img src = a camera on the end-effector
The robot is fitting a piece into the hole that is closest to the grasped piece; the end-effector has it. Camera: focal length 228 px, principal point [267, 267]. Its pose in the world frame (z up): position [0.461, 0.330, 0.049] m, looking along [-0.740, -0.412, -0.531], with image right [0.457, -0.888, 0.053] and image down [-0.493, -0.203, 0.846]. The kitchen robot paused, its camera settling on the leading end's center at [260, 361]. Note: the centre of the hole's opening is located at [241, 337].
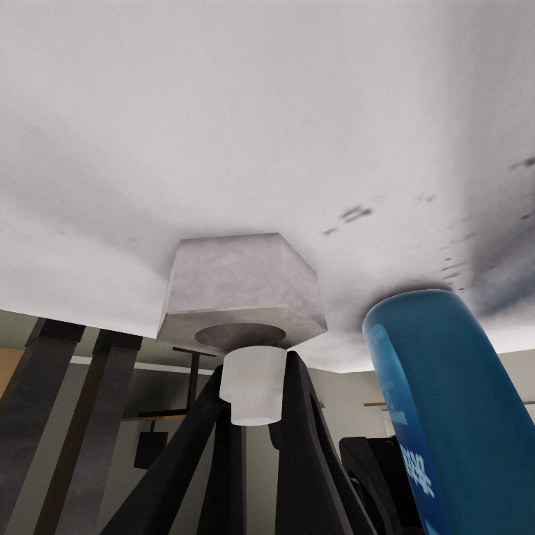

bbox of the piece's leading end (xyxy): [224, 345, 295, 373]
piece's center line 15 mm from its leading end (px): [260, 399]
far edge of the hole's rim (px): [242, 348]
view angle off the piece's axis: 70°
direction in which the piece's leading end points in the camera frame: [-0.02, -0.73, 0.68]
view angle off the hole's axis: 75°
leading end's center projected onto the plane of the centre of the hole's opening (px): [259, 350]
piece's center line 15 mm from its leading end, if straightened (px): [261, 400]

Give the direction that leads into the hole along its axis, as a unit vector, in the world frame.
[0.00, 0.00, -1.00]

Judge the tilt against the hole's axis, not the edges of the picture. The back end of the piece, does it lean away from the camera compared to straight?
No

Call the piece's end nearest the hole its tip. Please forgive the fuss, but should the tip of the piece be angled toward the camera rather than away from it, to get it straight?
Yes

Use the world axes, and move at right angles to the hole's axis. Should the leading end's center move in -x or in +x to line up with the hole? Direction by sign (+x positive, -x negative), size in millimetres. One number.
16.5

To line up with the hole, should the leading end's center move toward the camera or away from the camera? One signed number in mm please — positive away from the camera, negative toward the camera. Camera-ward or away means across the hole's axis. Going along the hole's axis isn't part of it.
-21.4

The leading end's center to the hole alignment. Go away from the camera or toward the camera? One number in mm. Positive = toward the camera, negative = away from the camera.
21.4

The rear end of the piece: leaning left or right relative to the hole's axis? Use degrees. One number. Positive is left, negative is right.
2

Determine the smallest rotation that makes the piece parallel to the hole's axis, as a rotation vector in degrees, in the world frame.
[6, -9, 0]

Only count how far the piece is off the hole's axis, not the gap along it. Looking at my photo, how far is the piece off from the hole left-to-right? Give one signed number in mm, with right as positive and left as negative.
+7.5 mm
